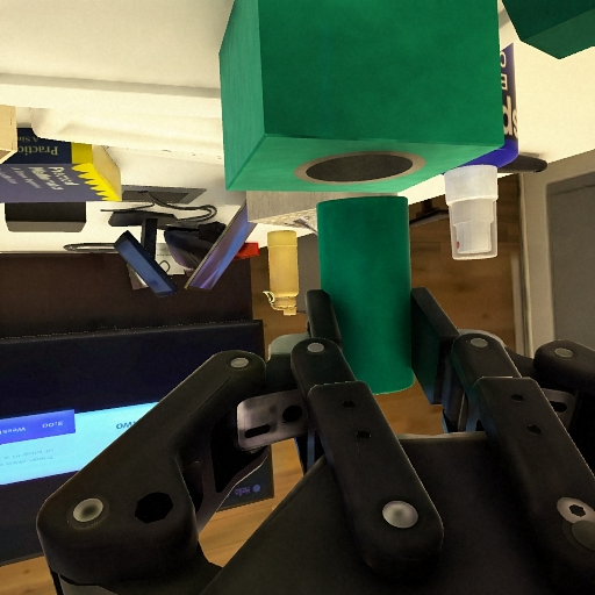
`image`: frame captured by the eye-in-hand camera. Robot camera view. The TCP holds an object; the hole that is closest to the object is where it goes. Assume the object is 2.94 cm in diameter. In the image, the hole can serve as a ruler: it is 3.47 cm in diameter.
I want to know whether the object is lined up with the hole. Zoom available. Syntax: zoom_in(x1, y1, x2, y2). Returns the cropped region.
zoom_in(220, 120, 590, 490)
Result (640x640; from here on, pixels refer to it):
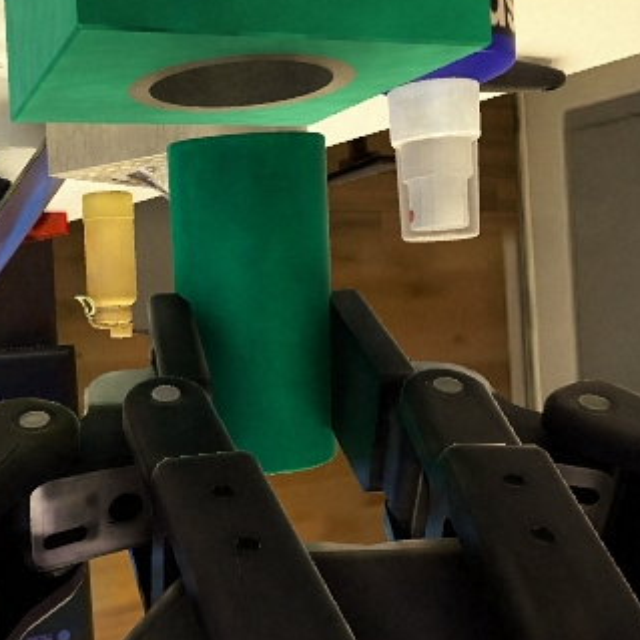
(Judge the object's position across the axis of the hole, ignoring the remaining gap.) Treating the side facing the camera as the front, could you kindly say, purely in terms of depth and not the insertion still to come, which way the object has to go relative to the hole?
Toward the back
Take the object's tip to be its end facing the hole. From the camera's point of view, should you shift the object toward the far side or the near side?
The far side
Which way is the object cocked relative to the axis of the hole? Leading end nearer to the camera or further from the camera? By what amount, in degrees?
nearer, 6°
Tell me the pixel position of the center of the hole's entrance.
(240, 86)
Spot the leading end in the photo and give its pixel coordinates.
(244, 139)
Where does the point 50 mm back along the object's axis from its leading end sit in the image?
(256, 403)
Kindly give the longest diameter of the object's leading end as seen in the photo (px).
159 px
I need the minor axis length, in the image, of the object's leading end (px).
14 px
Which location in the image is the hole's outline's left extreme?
(149, 93)
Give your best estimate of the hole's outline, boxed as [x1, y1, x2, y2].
[149, 60, 333, 107]
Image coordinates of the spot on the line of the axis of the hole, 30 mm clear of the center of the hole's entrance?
(248, 243)
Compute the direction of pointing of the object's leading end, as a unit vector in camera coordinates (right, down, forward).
[-0.06, -0.99, -0.10]
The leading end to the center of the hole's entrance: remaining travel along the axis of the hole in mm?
10.8 mm
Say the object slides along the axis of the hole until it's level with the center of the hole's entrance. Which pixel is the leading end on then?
(241, 81)
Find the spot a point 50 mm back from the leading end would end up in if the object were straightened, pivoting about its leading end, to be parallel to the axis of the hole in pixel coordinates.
(258, 407)
